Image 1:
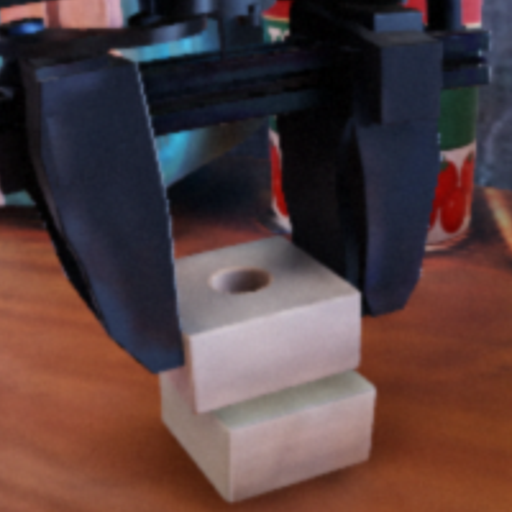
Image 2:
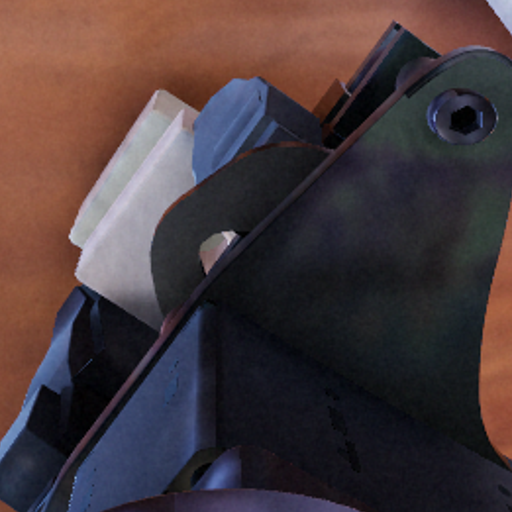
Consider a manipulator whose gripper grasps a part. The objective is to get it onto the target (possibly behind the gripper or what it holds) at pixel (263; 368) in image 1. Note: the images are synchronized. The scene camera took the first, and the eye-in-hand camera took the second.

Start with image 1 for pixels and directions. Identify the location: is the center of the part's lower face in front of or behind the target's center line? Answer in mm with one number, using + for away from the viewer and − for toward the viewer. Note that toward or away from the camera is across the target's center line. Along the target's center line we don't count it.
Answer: 1.7
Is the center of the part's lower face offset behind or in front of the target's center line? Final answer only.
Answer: Behind
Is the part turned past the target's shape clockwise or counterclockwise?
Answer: clockwise
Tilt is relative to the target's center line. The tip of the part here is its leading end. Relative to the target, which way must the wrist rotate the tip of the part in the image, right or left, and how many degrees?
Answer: Left, 2.6 degrees
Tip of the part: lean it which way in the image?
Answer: Left
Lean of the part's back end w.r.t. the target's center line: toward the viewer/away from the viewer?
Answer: Toward
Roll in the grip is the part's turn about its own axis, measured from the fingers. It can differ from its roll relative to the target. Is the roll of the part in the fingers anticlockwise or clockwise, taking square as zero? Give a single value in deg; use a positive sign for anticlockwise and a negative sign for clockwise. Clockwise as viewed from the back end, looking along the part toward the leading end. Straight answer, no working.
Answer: -0.9
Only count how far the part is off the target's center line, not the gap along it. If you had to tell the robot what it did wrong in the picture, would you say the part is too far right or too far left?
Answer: I'd say it's too far left.
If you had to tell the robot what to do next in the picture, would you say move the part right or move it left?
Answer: I'd say move it right.
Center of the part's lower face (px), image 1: (244, 352)
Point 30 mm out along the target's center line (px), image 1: (263, 207)
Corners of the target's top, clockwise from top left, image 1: (155, 351), (292, 318), (379, 387), (226, 430)
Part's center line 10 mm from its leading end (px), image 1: (241, 302)
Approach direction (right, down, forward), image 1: [0.09, 0.85, 0.52]
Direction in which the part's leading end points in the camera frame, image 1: [0.14, 0.83, 0.54]
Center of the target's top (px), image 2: (180, 220)
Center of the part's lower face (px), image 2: (202, 224)
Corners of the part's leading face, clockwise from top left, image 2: (184, 104), (324, 201), (220, 335), (82, 246)
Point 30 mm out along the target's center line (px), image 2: (170, 295)
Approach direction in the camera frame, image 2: [-0.11, -0.22, 0.97]
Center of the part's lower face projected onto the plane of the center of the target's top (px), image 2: (202, 220)
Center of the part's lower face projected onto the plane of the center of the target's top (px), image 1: (244, 363)
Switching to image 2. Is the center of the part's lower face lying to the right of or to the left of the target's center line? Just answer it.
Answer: Right
